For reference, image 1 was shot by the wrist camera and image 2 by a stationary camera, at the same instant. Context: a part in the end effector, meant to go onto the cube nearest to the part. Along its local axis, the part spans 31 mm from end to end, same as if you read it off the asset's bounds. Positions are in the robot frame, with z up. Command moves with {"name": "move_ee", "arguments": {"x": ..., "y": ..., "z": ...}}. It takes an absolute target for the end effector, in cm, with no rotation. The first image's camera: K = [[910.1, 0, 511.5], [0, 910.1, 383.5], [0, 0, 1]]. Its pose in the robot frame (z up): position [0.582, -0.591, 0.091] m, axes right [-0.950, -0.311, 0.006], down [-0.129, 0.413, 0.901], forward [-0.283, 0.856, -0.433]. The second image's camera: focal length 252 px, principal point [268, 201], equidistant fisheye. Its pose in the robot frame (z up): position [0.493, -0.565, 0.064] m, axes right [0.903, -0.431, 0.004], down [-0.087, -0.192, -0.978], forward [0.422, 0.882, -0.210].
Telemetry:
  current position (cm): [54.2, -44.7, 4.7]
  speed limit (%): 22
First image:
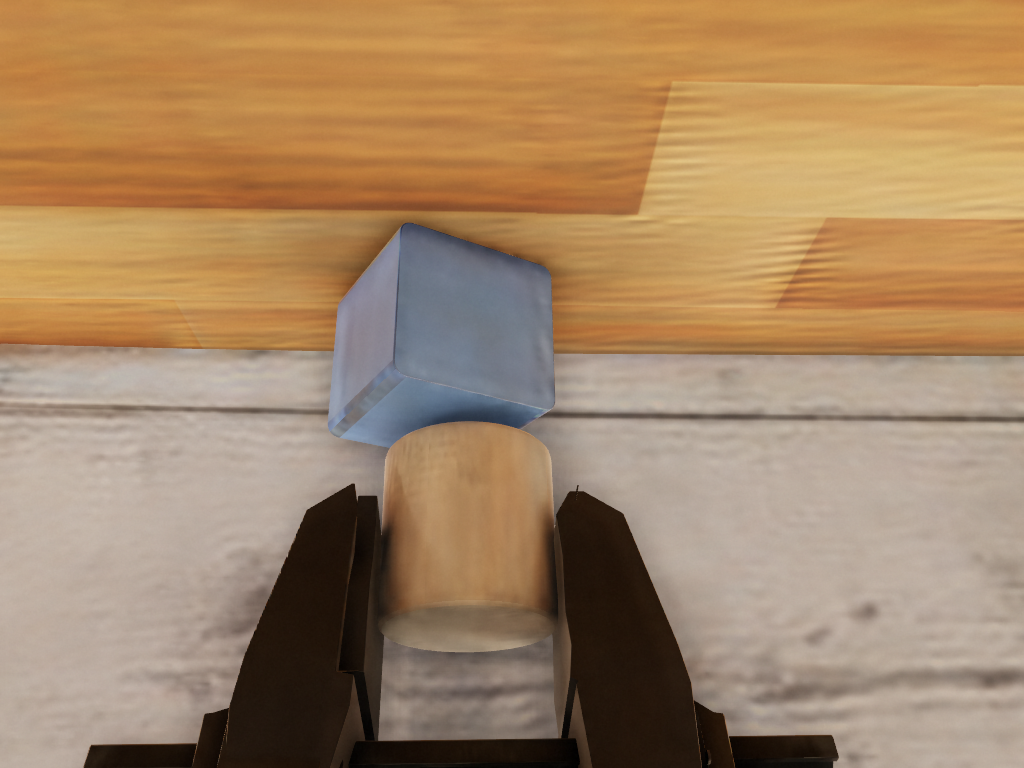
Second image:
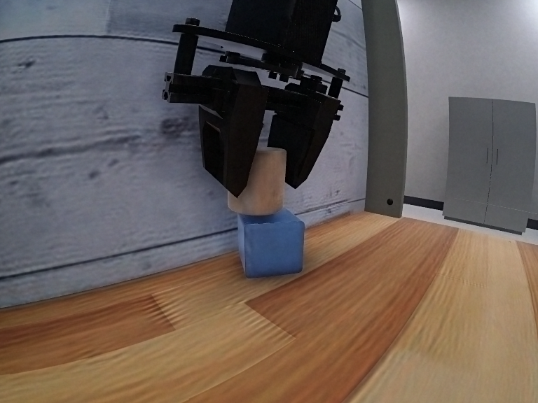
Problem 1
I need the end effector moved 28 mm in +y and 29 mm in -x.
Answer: {"name": "move_ee", "arguments": {"x": 51.3, "y": -41.9, "z": 4.7}}
